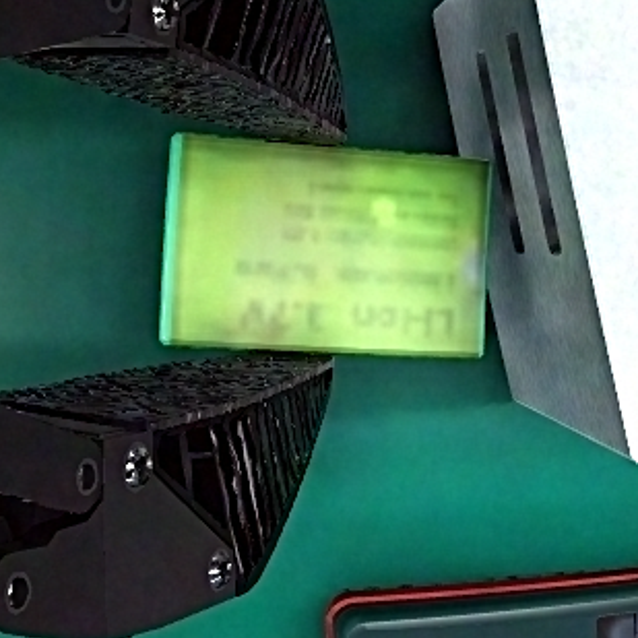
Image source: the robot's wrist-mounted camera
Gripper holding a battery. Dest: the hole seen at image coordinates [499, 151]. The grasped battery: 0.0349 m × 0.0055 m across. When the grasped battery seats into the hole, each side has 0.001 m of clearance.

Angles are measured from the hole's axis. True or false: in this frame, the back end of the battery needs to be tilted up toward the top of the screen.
False
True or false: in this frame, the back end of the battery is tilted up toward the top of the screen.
True
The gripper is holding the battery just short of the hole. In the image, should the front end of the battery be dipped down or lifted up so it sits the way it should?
up
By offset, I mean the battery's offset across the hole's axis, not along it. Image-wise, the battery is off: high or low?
Low
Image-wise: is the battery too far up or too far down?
Too far down
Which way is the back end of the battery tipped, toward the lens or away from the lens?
Toward the lens
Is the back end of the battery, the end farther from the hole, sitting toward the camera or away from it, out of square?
Toward the camera
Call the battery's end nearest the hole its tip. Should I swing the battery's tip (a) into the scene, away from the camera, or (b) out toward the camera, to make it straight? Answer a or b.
b
